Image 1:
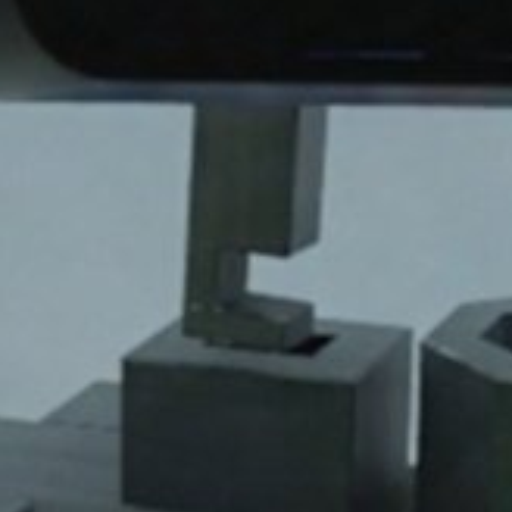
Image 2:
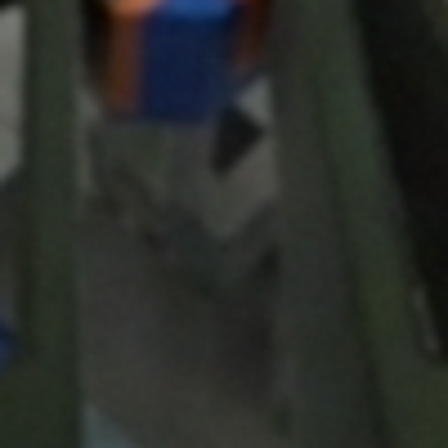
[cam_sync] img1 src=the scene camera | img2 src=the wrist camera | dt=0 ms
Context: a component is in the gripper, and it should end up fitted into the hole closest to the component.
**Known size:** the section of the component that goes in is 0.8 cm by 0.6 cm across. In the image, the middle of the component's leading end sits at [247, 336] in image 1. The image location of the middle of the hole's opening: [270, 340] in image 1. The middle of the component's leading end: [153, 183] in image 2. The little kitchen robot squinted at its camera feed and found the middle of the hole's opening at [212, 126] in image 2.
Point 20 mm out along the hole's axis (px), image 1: [274, 76]
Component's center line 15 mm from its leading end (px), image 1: [259, 130]
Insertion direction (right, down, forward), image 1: [-0.04, 0.95, 0.30]
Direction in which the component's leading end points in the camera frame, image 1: [-0.09, 0.95, 0.29]
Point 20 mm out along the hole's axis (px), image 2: [215, 9]
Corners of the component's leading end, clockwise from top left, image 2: [98, 172], [149, 133], [209, 194], [158, 234]
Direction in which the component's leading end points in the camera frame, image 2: [0.09, 0.56, 0.82]
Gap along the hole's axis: 2.7 mm
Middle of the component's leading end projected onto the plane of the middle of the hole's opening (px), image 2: [154, 197]
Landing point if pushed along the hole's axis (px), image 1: [246, 372]
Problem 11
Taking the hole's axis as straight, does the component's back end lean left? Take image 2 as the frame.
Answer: No
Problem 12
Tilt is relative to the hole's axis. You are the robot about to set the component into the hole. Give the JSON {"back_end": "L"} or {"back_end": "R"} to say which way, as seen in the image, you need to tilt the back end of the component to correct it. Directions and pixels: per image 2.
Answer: {"back_end": "L"}
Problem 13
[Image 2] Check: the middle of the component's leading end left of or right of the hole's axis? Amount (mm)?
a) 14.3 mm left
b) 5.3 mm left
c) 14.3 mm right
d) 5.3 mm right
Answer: b
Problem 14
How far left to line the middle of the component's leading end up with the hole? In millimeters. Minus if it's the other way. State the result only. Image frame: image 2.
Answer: -5.3
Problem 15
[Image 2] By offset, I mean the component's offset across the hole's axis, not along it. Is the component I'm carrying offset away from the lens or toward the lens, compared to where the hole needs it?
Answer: It's offset toward the lens.
